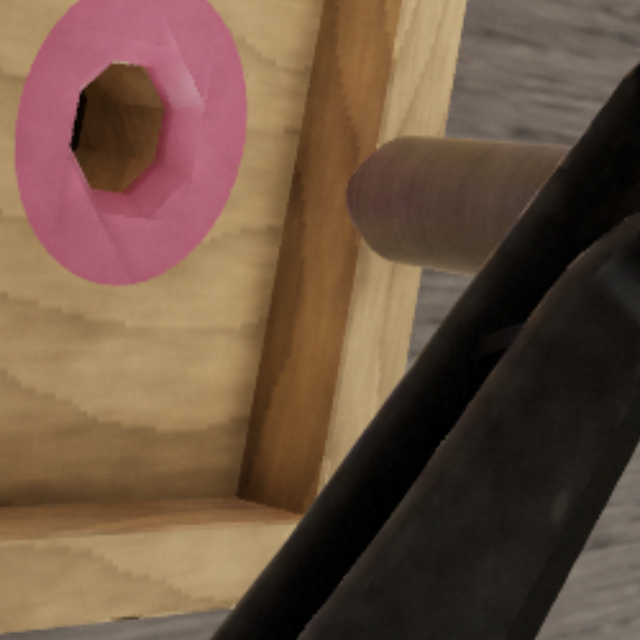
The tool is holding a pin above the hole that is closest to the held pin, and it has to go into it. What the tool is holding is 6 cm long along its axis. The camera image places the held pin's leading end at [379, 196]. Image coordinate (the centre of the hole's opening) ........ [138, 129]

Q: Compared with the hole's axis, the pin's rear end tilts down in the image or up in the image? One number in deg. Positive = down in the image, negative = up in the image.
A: -1
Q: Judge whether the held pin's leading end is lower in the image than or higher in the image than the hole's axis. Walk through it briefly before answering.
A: Leading end at [379, 196], hole at [138, 129]
Gap along the axis ≈ 22.9 mm
Pushed straight in, it lands at [125, 157]
Its miss has a component of 29.8 px down in the image
Scale that way ≈ 14.35 px/mm
Offset = 29.8 / 14.35 = 2.1 mm
Final answer: Lower
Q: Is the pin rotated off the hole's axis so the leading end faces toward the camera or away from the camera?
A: Away
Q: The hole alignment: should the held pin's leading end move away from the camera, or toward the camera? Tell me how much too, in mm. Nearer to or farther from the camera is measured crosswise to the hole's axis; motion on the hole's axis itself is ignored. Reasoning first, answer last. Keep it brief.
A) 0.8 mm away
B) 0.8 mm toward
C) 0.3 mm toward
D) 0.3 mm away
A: Leading end at [379, 196], hole at [138, 129]
Gap along the axis ≈ 22.9 mm
Pushed straight in, it lands at [125, 157]
Its miss has a component of 8.4 px toward the camera
Scale that way ≈ 10.44 px/mm
Offset = 8.4 / 10.44 = 0.8 mm
Final answer: A
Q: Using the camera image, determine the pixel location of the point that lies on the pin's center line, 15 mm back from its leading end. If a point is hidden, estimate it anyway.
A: [504, 211]
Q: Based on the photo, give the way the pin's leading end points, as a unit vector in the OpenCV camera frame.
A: [-0.59, 0.03, 0.81]
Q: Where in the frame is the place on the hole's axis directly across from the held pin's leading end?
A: [392, 165]
